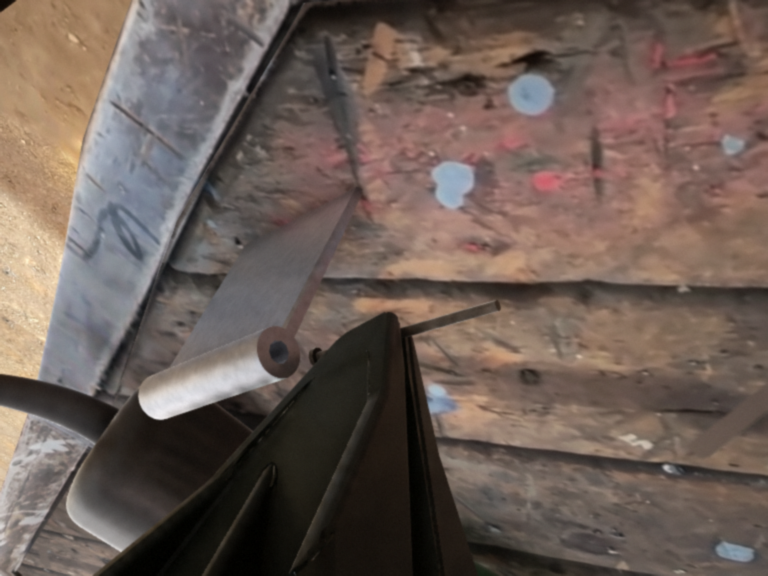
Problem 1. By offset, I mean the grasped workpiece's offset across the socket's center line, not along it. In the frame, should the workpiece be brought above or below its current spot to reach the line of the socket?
Above

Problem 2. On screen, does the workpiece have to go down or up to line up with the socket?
Up

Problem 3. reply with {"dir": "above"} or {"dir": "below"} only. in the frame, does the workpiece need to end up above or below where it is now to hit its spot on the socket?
{"dir": "above"}

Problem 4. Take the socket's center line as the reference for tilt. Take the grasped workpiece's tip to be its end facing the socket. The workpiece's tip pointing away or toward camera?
toward

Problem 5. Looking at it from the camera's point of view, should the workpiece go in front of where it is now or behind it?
front
